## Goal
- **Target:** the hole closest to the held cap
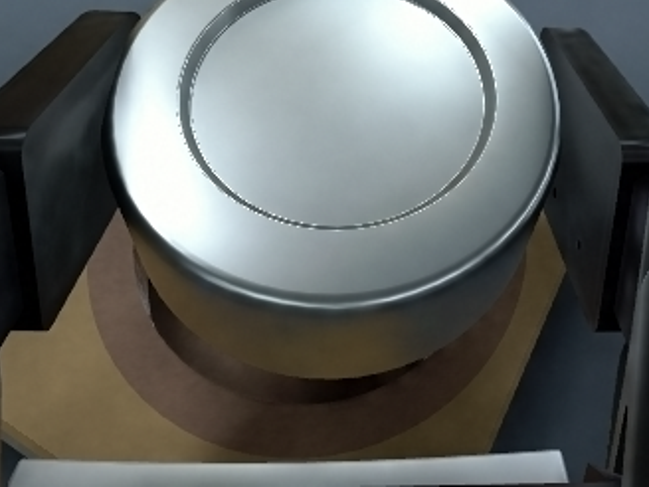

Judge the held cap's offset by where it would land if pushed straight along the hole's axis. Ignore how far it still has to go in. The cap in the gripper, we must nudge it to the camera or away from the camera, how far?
Away from the camera, 4.6 mm.

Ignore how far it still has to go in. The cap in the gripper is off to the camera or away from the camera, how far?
To the camera, 4.6 mm.

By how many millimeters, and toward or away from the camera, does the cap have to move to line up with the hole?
4.6 mm away from the camera.

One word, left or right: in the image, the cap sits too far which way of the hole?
right
